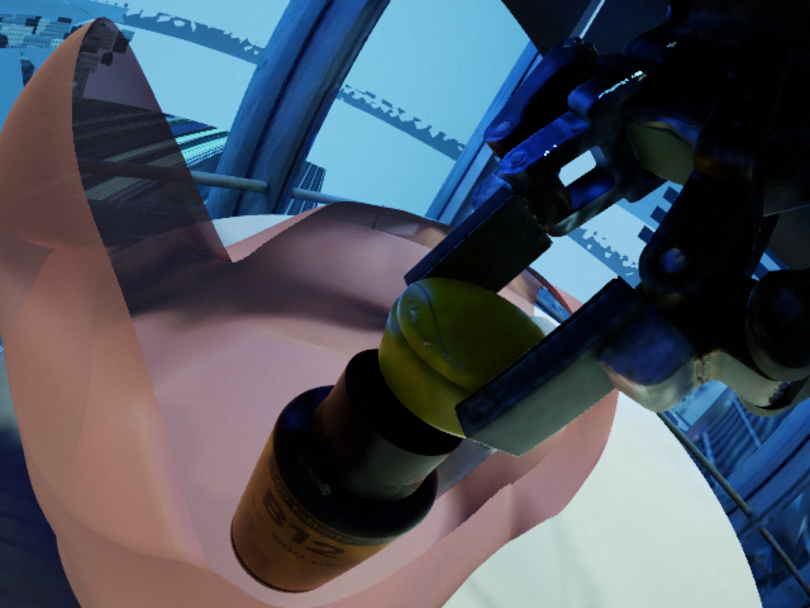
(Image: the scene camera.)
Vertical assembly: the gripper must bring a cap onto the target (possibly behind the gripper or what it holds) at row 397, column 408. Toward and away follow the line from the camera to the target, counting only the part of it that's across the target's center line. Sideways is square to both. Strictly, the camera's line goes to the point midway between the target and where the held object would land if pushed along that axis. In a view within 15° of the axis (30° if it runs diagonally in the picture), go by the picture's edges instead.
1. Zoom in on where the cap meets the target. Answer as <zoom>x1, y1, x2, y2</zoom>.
<zoom>240, 240, 550, 550</zoom>
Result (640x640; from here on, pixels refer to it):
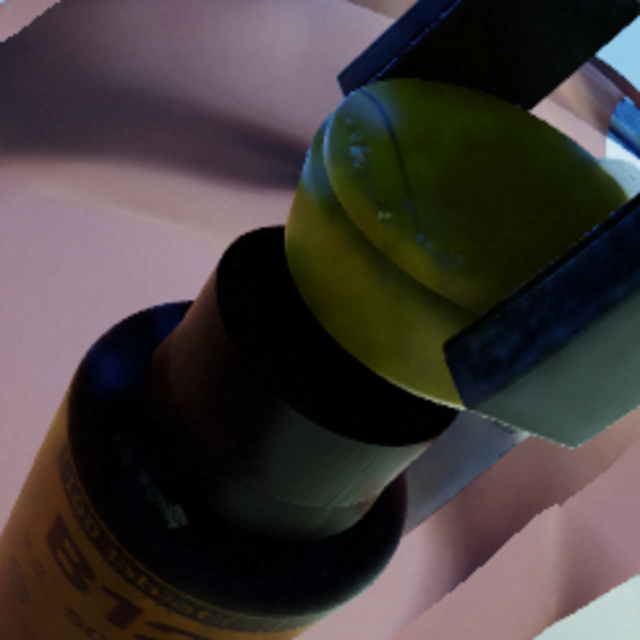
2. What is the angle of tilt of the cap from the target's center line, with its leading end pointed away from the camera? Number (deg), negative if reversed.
+8.7
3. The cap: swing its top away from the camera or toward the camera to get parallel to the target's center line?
Away
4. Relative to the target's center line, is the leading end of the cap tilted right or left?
Right
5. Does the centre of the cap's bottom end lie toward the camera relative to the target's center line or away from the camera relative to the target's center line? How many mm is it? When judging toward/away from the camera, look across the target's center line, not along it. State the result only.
10.3 mm away
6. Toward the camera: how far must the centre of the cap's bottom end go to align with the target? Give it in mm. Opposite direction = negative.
+10.3
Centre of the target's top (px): (347, 326)
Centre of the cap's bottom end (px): (449, 272)
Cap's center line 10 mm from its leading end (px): (486, 209)
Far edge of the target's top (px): (396, 271)
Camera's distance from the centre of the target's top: 8.3 cm
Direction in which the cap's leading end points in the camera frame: [-0.32, 0.80, 0.51]
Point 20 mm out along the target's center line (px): (449, 195)
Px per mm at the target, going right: 9.0
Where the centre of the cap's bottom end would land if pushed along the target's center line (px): (413, 315)
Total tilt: 11.5 degrees
